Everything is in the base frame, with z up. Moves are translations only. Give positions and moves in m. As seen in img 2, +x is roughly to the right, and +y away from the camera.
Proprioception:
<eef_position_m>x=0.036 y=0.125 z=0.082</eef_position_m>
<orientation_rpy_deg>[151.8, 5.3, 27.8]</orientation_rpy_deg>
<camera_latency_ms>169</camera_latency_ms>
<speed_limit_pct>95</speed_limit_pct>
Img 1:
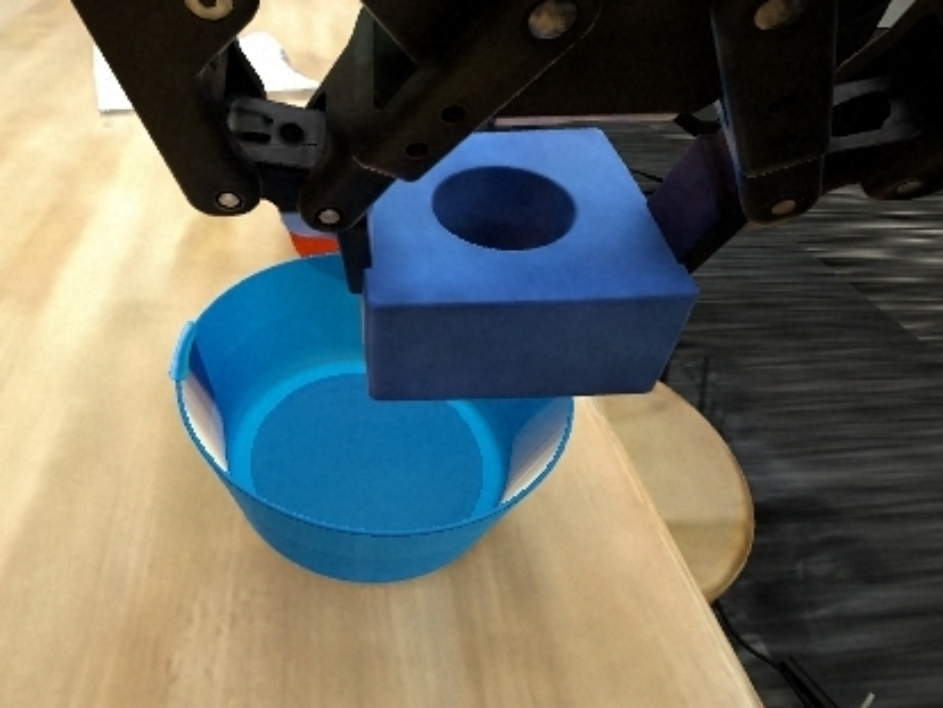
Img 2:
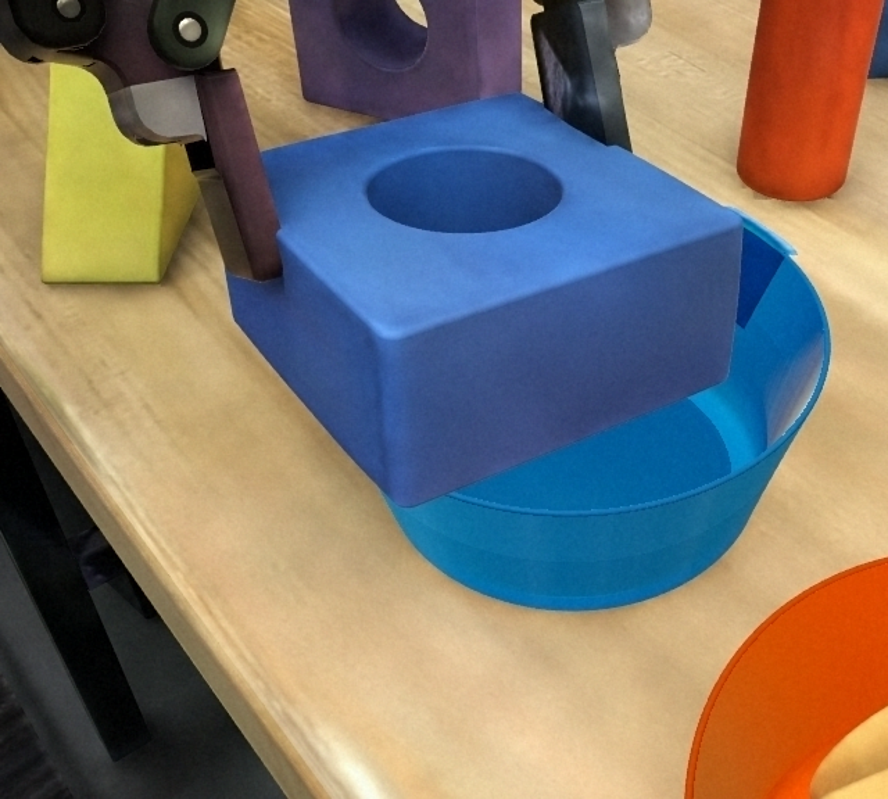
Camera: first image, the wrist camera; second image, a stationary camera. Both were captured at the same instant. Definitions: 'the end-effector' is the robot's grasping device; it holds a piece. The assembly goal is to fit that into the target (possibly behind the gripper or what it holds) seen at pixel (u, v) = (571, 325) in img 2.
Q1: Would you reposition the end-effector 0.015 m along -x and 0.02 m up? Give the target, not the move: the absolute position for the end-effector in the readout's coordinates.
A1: x=0.021 y=0.125 z=0.102

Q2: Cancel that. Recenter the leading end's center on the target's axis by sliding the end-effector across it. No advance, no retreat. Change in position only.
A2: x=0.023 y=0.026 z=0.000
